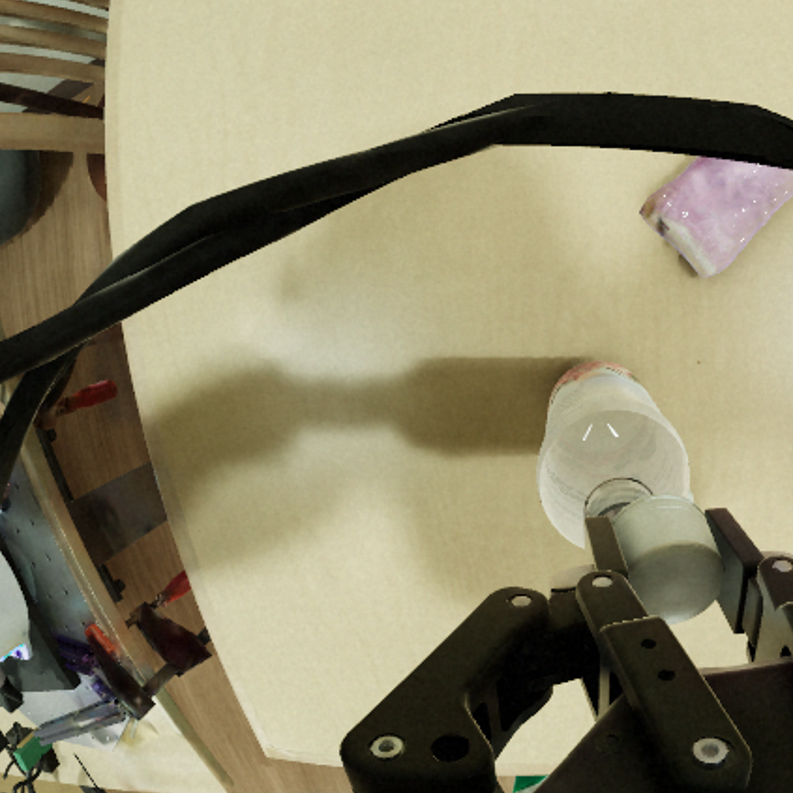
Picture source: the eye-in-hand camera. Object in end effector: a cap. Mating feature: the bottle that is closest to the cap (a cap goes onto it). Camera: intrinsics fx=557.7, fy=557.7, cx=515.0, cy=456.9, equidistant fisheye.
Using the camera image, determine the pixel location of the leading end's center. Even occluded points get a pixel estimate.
[656, 537]
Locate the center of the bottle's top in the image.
[626, 537]
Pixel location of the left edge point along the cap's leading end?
[606, 551]
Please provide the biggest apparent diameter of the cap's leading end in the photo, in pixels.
105 px
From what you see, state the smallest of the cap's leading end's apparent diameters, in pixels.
81 px
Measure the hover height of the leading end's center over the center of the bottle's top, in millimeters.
9.8 mm
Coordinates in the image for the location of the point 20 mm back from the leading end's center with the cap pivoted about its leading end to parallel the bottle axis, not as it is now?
[666, 568]
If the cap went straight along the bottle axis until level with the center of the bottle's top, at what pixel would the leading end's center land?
[652, 524]
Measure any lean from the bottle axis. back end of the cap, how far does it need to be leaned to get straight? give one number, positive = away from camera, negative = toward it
-13°
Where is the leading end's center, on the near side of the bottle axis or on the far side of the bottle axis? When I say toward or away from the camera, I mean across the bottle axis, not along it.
Near side
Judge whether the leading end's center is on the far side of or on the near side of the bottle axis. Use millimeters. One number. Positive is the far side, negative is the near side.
-2.2
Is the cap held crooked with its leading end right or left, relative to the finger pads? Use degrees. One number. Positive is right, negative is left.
0
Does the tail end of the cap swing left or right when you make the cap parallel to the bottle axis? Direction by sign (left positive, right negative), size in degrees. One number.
1
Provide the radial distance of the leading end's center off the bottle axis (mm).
9.6 mm
